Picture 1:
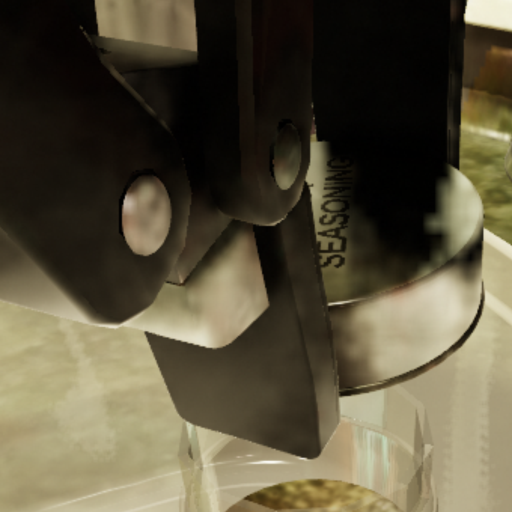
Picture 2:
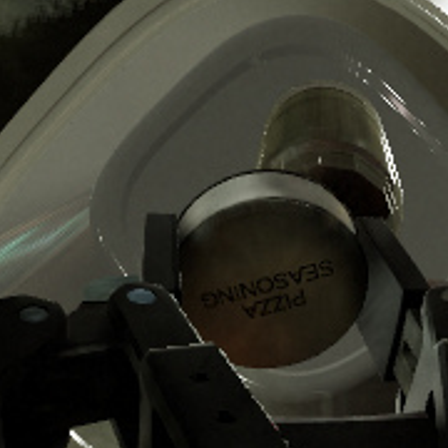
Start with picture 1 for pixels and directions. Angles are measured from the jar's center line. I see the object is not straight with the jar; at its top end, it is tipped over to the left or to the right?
It is tipped to the left.
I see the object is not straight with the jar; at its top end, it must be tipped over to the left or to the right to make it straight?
It must be tipped to the right.
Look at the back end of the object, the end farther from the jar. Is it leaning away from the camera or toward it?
Toward it
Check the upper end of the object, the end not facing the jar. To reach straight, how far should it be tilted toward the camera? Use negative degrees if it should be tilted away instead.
-7°
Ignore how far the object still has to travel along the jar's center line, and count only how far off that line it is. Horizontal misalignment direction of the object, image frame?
right
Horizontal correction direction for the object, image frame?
left
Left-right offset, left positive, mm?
-4.6 mm
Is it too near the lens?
No
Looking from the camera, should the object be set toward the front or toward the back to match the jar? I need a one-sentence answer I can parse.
It should be set toward the front.
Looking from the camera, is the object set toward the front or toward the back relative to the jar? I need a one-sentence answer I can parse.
It is set toward the back.
